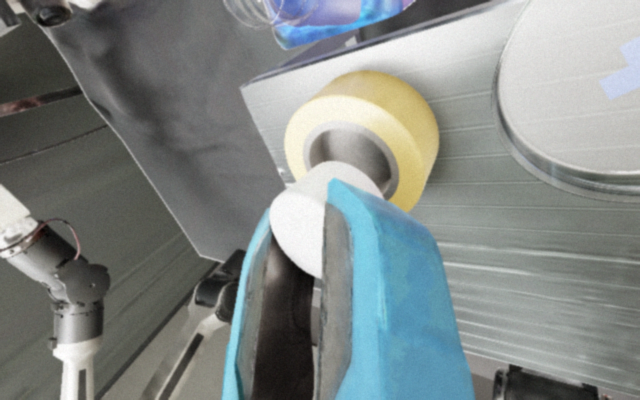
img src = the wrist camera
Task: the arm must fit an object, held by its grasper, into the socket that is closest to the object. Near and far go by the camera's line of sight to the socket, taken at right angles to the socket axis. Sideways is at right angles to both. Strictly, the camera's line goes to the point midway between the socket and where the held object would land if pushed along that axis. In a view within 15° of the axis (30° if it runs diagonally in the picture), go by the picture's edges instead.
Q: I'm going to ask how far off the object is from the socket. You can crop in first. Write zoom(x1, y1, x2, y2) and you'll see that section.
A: zoom(280, 80, 510, 310)
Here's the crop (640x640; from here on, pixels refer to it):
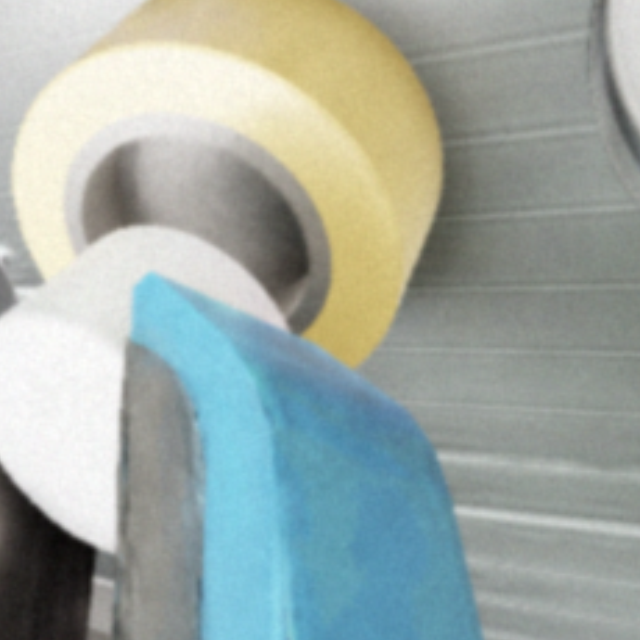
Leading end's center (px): (178, 349)
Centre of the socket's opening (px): (189, 245)
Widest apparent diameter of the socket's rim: 246 px
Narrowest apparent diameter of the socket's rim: 183 px
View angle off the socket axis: 42 deg
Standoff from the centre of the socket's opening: 26 mm
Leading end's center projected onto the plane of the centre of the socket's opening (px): (240, 252)
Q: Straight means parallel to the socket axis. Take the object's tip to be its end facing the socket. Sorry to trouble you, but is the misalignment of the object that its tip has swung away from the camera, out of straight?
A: Yes
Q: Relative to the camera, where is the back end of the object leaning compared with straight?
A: Toward the camera
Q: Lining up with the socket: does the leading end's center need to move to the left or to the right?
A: Left
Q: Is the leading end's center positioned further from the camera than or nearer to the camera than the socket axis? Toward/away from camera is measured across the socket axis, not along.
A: Nearer
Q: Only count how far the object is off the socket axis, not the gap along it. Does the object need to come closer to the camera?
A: No.
